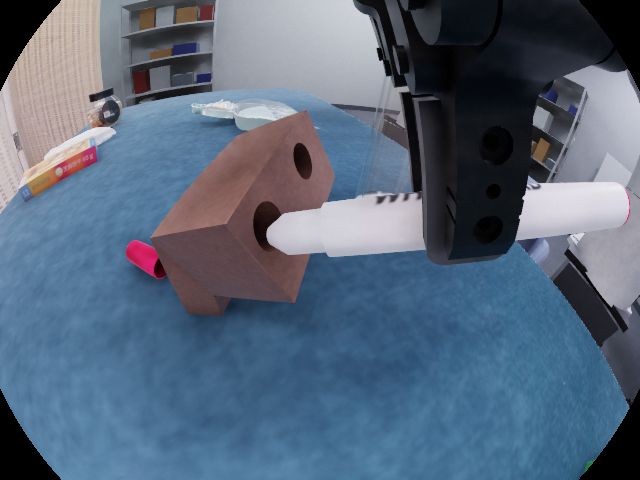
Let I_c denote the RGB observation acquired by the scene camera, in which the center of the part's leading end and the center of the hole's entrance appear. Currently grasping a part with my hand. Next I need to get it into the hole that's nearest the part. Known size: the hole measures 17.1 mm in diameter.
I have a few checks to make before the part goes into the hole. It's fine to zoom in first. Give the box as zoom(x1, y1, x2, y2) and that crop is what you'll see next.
zoom(190, 100, 480, 390)
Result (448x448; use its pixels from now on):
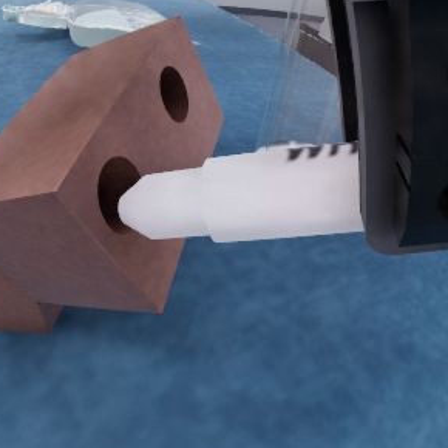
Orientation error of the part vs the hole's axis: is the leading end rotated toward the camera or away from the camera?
Toward
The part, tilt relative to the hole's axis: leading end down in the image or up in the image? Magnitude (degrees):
0°
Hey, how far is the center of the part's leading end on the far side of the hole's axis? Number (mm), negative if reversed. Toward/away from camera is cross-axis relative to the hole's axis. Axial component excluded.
-2.6
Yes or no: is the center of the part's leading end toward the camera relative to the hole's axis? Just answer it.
Yes
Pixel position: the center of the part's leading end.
(125, 209)
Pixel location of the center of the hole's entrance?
(123, 195)
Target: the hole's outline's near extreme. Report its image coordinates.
(97, 197)
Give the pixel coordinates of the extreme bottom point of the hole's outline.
(127, 235)
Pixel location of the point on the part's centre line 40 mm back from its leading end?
(325, 188)
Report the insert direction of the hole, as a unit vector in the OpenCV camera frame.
[-0.90, 0.07, 0.42]
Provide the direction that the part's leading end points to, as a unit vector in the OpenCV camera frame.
[-0.95, 0.09, 0.30]
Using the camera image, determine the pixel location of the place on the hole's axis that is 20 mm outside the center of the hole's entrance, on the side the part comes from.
(207, 185)
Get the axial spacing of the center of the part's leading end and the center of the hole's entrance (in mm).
2.1 mm
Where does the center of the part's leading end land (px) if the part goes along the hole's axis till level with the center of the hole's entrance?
(117, 210)
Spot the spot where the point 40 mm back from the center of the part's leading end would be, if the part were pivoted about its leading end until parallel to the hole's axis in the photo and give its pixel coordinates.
(324, 191)
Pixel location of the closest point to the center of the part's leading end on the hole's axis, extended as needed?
(131, 194)
